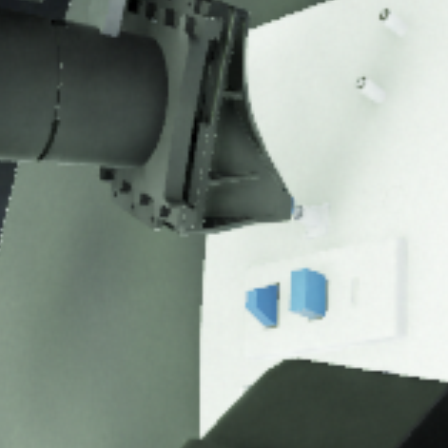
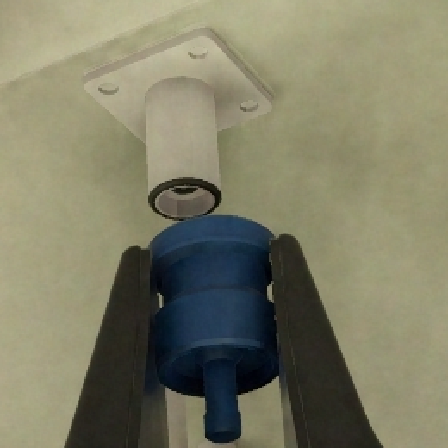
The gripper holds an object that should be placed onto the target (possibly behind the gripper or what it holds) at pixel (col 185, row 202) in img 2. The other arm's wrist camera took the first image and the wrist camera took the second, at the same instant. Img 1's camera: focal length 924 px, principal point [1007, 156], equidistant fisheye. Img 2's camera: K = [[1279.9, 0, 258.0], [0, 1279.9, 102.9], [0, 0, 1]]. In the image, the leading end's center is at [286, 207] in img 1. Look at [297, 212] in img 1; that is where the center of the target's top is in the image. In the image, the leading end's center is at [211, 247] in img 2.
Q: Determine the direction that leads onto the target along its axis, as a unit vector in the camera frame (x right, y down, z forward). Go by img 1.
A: [0.04, 0.33, 0.94]
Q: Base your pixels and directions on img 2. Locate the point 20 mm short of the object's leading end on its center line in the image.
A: [222, 415]
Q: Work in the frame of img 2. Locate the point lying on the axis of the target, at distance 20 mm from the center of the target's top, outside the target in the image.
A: [192, 363]
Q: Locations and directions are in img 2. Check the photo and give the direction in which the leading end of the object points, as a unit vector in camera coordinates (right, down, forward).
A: [-0.08, -0.79, 0.61]
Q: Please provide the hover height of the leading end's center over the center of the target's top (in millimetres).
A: 6.4 mm
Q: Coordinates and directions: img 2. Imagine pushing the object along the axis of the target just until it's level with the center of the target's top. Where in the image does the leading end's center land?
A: [208, 199]
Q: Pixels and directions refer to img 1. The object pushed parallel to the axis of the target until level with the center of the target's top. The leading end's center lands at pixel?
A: [294, 211]
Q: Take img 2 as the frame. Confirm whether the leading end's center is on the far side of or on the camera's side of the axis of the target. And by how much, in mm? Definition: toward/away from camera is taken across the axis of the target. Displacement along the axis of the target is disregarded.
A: camera's side, 0.4 mm
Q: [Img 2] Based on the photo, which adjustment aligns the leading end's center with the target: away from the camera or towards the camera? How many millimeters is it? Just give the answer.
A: away, 0.4 mm
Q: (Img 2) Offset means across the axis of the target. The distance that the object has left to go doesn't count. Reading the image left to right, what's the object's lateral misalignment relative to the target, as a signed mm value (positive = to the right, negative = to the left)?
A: +2.8 mm
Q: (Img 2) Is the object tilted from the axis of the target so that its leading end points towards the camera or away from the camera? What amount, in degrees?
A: away, 1 deg
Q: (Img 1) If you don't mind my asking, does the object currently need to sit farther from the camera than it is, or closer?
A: closer
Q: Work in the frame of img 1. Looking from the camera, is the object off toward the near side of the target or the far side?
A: Far side
